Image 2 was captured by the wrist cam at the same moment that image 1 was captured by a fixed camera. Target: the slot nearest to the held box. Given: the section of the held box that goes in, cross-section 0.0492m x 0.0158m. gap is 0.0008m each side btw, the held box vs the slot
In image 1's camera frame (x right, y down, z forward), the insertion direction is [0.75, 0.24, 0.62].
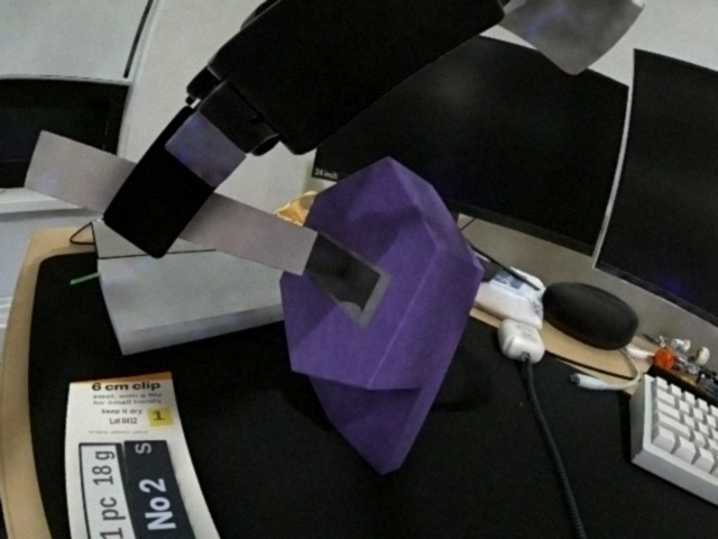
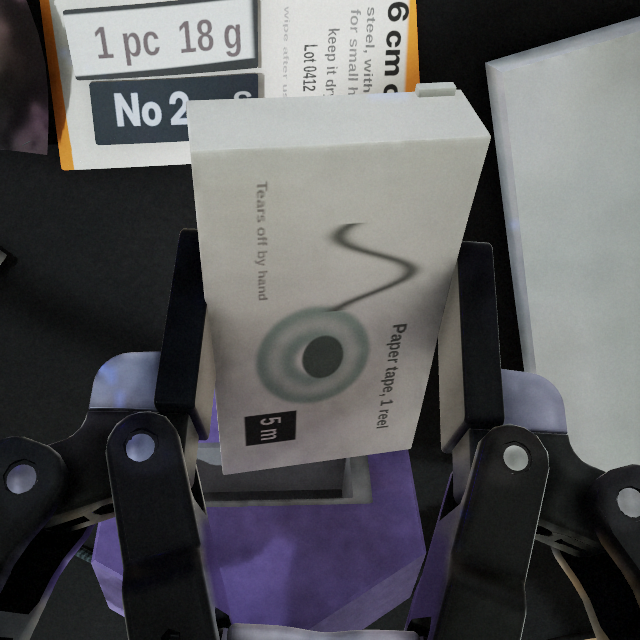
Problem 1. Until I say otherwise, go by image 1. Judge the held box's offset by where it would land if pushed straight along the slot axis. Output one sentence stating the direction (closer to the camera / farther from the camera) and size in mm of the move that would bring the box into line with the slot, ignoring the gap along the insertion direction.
Move it 13.1 mm closer to the camera.
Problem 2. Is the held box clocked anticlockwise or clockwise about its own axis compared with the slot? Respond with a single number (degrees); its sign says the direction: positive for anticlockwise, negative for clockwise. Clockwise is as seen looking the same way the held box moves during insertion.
8
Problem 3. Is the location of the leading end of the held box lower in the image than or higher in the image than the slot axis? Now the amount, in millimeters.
Higher, 4.3 mm
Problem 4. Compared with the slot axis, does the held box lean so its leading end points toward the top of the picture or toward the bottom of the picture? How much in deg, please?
Down, 1°
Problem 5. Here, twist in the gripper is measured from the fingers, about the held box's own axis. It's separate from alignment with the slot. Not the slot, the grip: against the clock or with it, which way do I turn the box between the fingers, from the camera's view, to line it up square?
with
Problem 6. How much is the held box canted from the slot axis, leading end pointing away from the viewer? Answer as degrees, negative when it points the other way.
1
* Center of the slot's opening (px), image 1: (335, 269)
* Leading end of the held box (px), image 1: (283, 241)
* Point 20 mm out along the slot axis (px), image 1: (291, 256)
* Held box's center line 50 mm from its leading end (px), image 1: (163, 200)
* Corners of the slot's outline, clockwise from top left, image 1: (317, 232), (380, 274), (359, 319), (302, 266)
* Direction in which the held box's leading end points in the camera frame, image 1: [0.74, 0.25, 0.63]
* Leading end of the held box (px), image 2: (314, 436)
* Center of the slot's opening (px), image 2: (262, 472)
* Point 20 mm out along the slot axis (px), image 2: (261, 431)
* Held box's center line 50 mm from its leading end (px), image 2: (324, 302)
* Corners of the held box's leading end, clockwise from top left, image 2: (217, 424), (395, 401), (411, 449), (223, 476)
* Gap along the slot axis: 19.2 mm
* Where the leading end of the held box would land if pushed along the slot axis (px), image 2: (310, 476)
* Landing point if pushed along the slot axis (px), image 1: (321, 254)
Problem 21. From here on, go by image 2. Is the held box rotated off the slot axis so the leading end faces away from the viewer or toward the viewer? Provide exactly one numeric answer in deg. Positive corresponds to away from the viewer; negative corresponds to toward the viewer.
1
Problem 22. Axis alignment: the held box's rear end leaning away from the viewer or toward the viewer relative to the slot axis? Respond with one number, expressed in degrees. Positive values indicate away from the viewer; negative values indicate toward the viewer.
-1
